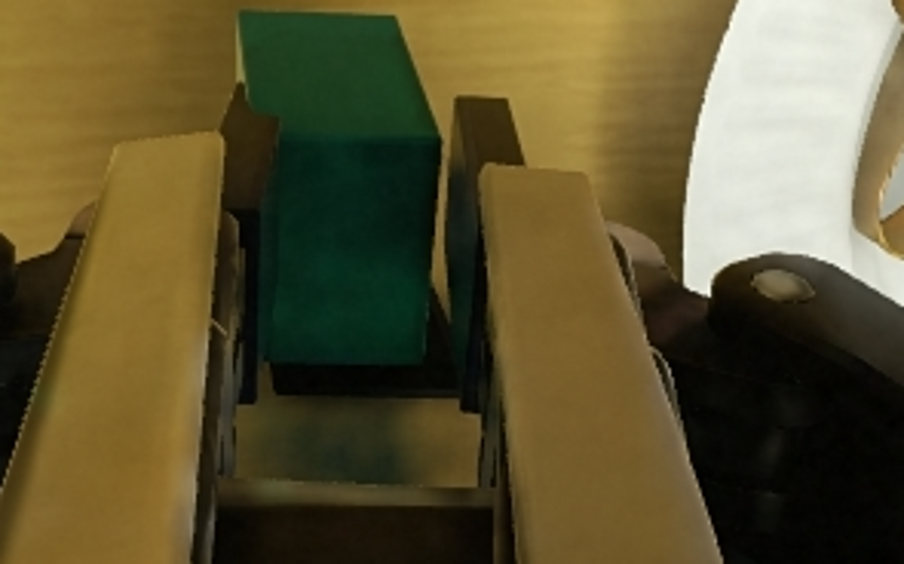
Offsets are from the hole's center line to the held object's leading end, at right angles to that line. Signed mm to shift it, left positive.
-4.5 mm
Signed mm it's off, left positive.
4.5 mm
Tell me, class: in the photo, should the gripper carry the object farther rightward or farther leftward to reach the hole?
It should carry it farther rightward.
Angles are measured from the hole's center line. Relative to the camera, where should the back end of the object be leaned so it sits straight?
Away from the camera
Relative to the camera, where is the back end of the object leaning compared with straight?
Toward the camera
